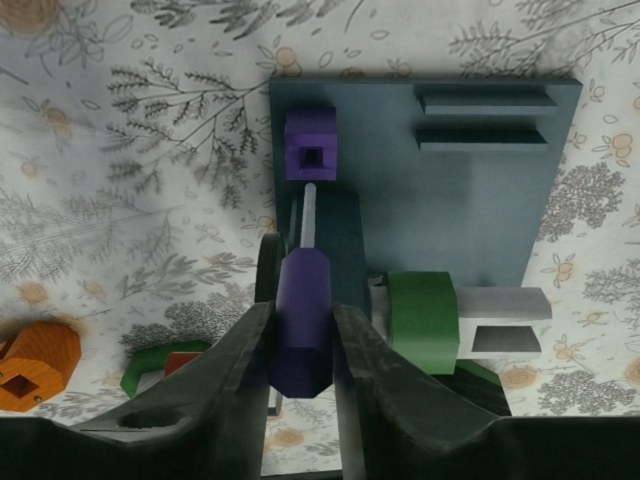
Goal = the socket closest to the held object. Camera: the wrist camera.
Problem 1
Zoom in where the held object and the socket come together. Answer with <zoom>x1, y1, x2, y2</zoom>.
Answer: <zoom>250, 130, 360, 240</zoom>
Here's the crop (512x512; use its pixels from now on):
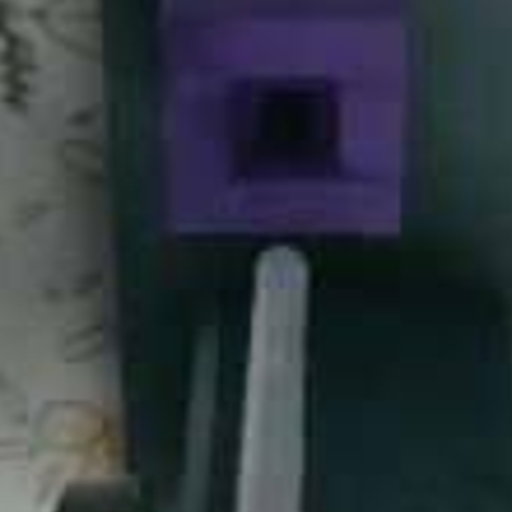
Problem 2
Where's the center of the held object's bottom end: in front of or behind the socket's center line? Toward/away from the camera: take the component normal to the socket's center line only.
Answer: behind
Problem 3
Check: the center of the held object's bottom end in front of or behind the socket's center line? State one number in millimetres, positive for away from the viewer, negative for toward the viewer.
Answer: 8.5
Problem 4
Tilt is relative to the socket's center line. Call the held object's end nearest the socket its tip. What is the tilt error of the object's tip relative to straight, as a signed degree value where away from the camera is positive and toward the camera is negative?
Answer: +11.2°
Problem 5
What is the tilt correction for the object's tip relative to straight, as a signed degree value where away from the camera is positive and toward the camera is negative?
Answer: -11.2°
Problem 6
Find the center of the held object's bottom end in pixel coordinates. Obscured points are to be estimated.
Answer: (282, 264)
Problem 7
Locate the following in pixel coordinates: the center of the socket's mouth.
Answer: (284, 129)
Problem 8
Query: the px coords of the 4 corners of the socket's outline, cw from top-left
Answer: (231, 81), (336, 82), (335, 175), (233, 174)
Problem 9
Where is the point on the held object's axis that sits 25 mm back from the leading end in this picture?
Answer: (277, 349)
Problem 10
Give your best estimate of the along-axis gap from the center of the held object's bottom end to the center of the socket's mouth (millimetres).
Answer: 14.4 mm
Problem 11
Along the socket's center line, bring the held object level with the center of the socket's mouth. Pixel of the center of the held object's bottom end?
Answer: (284, 198)
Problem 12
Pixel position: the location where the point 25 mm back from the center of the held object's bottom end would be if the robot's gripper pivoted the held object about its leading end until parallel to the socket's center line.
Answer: (276, 394)
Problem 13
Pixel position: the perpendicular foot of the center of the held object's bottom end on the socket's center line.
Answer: (281, 193)
